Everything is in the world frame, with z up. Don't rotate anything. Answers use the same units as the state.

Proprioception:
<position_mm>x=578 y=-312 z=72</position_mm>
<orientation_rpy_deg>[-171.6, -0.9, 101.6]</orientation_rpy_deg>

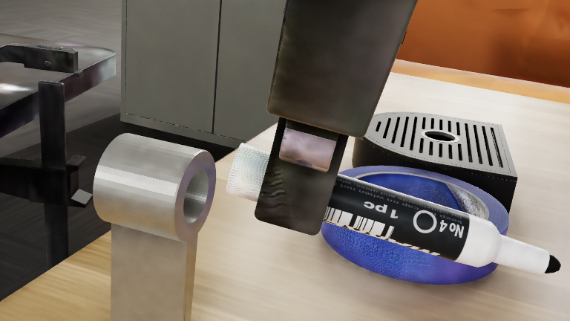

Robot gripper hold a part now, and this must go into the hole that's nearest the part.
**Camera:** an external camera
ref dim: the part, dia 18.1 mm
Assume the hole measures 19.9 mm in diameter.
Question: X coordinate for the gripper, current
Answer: 578 mm
